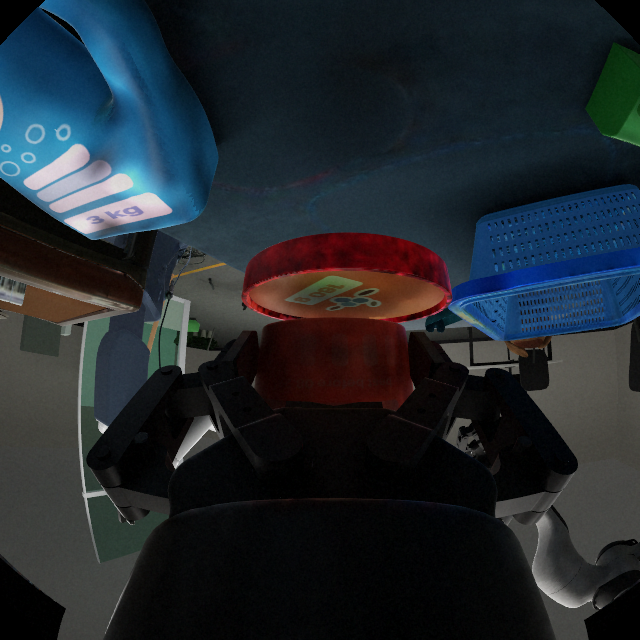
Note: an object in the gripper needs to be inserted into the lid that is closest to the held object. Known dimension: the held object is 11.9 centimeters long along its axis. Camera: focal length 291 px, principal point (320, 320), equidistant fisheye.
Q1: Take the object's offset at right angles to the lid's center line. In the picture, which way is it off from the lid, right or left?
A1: left
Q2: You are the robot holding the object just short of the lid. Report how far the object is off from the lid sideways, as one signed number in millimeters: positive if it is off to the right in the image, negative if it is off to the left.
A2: -7.3 mm
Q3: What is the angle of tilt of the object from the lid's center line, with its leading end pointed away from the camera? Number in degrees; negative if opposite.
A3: -2
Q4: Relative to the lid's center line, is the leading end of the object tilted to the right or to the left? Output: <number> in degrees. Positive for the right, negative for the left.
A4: -1
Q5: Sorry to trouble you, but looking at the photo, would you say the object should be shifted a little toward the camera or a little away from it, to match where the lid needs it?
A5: toward
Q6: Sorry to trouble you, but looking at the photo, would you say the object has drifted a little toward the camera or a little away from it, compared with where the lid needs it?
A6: away
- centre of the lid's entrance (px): (346, 307)
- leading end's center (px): (333, 329)
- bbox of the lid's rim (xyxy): [246, 270, 446, 325]
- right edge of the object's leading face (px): (403, 329)
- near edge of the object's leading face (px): (332, 316)
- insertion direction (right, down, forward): [0.02, -0.98, 0.20]
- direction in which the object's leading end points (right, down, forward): [0.01, -0.98, 0.17]
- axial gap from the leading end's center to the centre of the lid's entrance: 10.7 mm
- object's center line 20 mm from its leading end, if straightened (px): (333, 363)
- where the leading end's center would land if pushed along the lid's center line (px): (334, 311)
